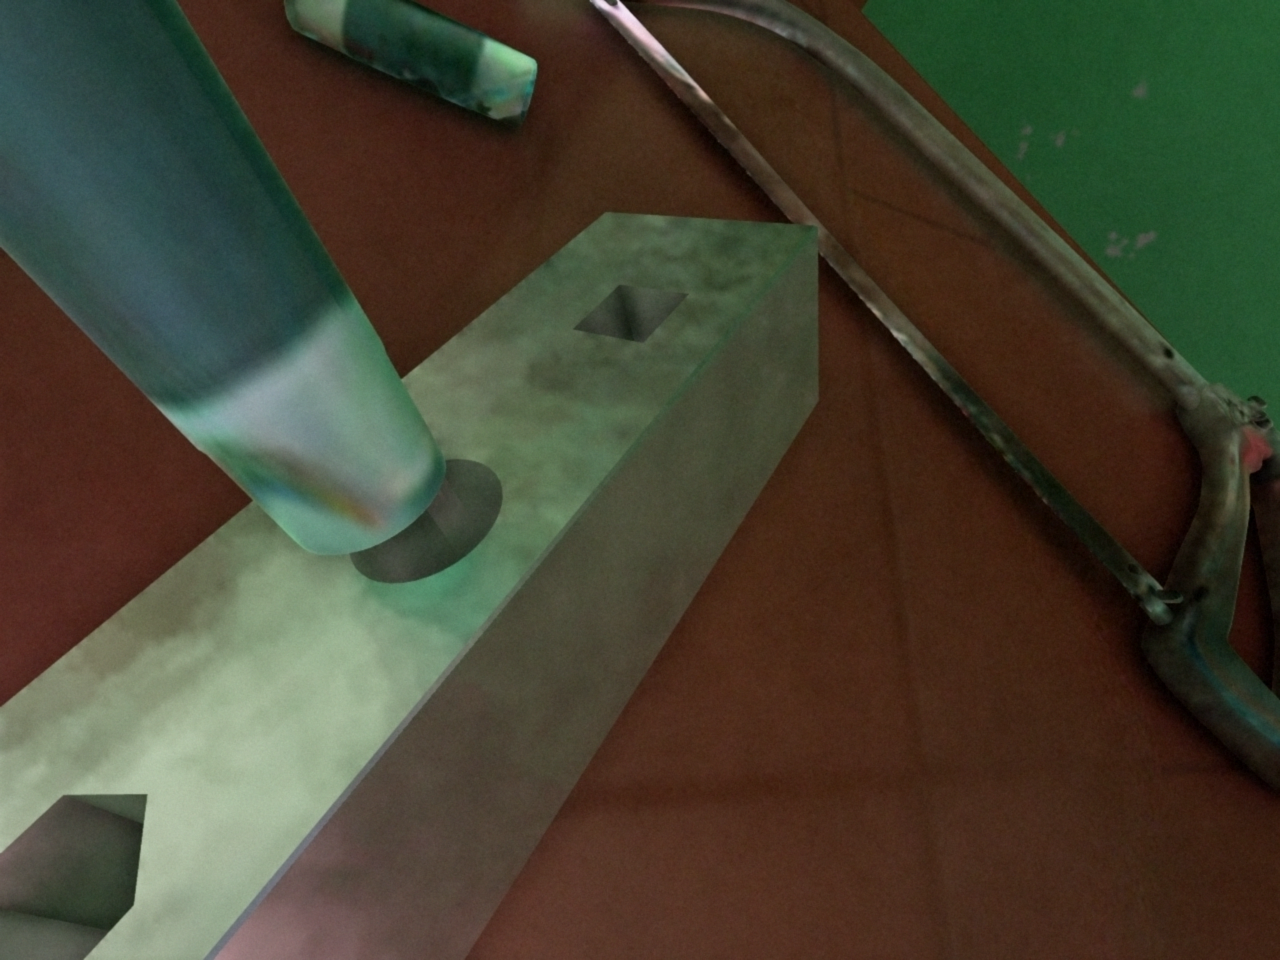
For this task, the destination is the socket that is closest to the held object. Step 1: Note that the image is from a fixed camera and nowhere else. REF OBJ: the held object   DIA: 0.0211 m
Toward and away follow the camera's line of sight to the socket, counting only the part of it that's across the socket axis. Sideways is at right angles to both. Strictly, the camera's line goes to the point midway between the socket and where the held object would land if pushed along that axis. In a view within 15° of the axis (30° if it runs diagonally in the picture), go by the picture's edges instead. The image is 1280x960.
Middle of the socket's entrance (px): [426, 515]
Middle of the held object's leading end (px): [374, 496]
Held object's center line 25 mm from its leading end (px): [240, 321]
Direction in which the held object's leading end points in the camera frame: [0.23, 0.70, 0.67]
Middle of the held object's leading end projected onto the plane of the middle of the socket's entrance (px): [404, 535]
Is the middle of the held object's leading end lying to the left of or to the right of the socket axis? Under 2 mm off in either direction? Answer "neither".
Left
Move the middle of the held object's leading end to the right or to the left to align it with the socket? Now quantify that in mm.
4 mm right
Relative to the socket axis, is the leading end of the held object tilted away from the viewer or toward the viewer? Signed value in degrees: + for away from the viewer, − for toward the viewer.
-3
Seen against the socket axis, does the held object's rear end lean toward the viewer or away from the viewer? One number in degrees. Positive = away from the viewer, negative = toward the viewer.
3
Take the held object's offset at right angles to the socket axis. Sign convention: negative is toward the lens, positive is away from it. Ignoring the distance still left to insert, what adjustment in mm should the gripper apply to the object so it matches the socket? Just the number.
1
